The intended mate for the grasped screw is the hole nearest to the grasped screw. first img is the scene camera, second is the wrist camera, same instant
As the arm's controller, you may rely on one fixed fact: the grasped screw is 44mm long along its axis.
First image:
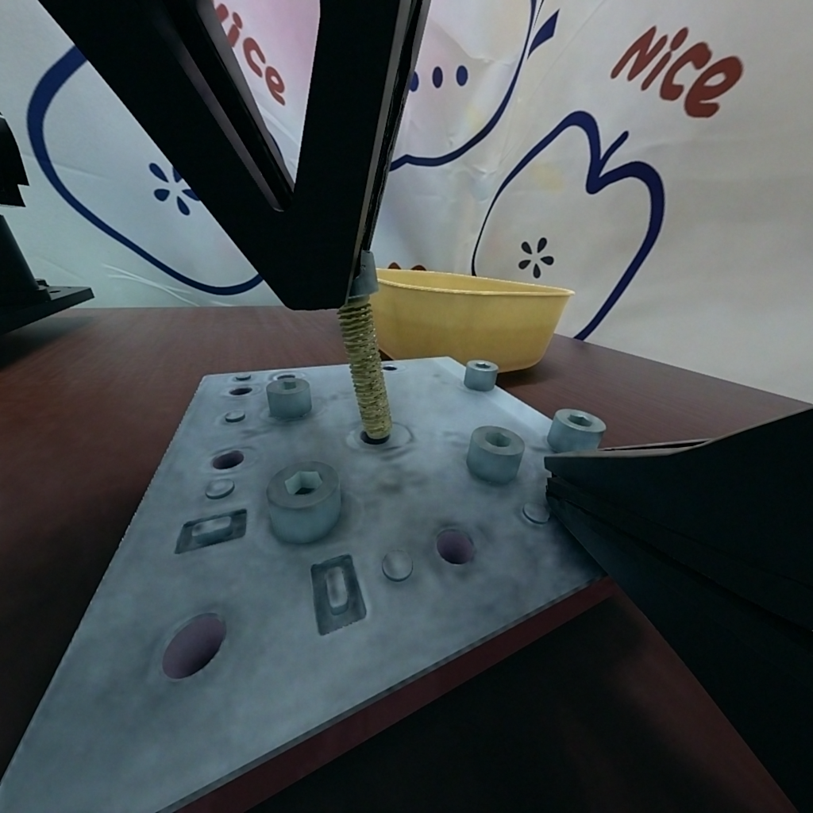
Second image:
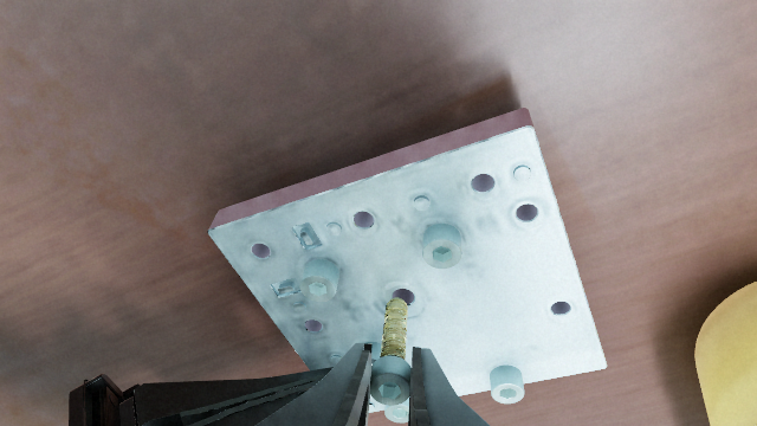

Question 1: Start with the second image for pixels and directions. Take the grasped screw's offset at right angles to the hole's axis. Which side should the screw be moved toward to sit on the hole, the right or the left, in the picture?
right

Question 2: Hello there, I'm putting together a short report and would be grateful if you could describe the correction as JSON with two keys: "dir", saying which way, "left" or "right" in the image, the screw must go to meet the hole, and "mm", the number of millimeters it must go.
{"dir": "right", "mm": 2}

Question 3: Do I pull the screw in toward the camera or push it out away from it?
Pull it in toward the camera, 2 mm.

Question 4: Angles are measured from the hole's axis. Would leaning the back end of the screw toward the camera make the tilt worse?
Yes
